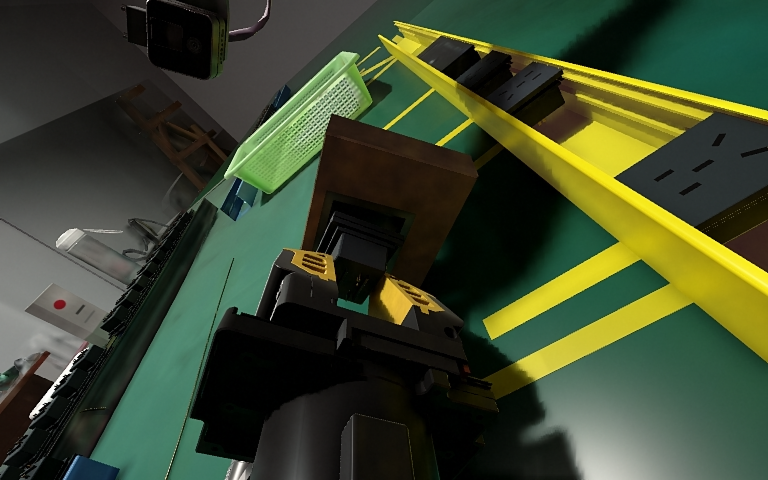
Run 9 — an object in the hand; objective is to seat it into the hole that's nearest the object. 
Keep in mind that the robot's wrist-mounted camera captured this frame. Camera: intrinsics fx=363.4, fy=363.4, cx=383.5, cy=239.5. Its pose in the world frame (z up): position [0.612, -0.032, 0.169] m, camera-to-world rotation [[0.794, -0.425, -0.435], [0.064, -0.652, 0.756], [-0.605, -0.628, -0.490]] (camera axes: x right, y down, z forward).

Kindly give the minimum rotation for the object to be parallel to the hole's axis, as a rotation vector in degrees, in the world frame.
[-4, 0, 8]
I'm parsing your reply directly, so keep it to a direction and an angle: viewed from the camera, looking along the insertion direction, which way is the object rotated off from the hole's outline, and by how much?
clockwise 7°
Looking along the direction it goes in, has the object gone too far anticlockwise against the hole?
No
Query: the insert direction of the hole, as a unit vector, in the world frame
[-0.07, 1.00, 0.00]
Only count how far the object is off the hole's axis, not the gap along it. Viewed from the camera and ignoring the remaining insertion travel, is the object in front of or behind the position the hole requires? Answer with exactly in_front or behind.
in_front
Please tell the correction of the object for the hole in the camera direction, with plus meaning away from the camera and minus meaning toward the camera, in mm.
+1.5 mm
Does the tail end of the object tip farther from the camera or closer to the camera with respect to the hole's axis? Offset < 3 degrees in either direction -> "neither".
Farther
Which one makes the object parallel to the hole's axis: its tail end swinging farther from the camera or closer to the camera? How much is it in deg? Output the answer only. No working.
Closer, 9 degrees
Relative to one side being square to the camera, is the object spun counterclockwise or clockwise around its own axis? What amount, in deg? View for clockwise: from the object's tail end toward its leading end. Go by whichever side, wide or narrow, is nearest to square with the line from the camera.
Clockwise, 14 degrees
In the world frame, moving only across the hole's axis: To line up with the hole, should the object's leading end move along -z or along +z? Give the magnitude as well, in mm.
-z, 2.1 mm
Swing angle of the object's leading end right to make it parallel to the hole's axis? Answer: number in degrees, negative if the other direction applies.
-3
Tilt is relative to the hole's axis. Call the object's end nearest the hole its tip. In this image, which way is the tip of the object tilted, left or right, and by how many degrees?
Right, 3 degrees
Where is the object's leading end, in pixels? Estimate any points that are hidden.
[357, 246]
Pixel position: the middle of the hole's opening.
[360, 239]
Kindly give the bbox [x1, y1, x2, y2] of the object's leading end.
[314, 209, 404, 276]
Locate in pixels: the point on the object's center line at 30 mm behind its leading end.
[350, 285]
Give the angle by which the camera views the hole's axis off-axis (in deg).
39 degrees
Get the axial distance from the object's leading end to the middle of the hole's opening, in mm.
9.3 mm
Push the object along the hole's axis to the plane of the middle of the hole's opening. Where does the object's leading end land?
[358, 236]
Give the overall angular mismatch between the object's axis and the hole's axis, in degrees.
9 degrees
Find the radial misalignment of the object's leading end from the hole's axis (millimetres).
2.1 mm
